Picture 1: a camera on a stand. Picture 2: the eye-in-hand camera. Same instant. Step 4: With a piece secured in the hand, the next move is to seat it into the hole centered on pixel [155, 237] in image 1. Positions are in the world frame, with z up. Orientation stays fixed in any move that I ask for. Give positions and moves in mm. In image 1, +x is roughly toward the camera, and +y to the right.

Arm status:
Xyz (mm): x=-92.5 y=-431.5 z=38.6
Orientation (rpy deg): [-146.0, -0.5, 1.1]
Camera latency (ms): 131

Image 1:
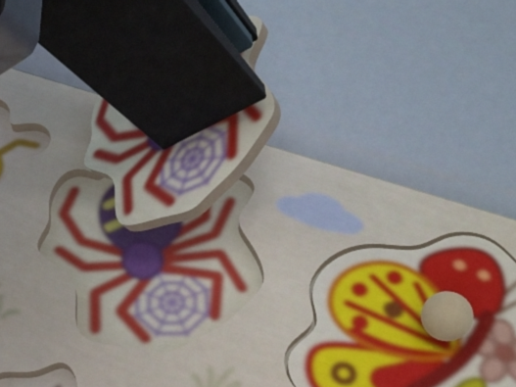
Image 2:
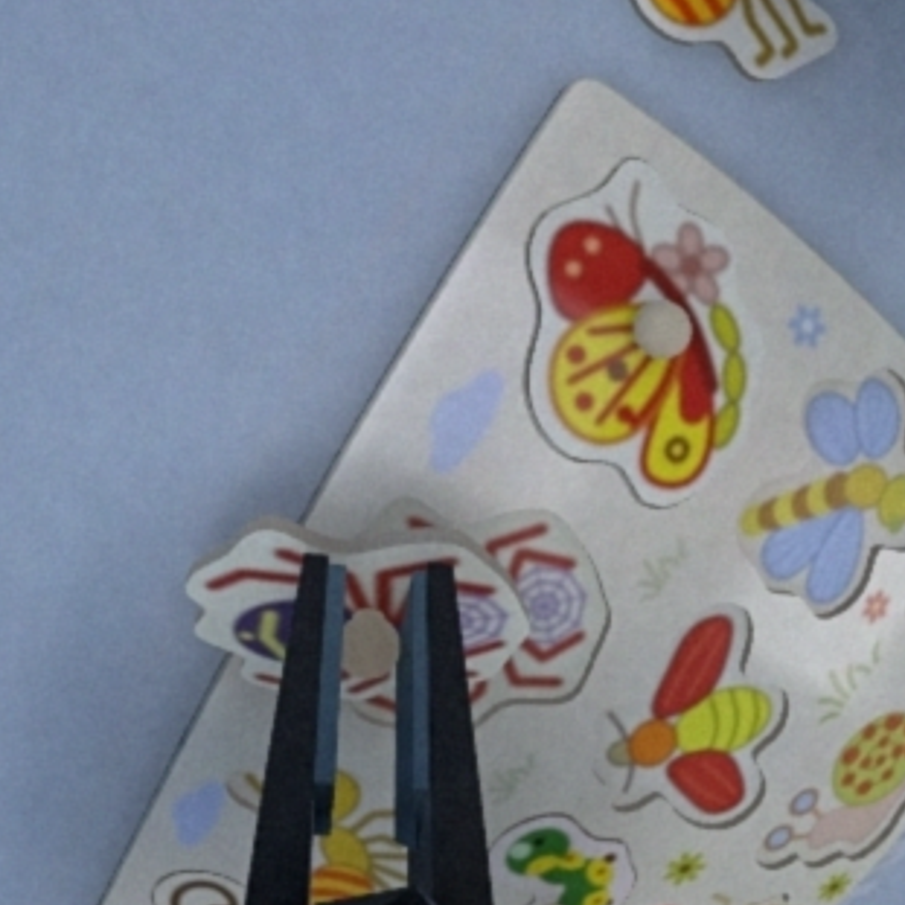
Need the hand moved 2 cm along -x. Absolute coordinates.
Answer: x=-112.5 y=-431.5 z=38.6
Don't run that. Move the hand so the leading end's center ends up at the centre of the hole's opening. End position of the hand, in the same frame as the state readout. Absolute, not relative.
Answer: x=-66.6 y=-439.4 z=20.6
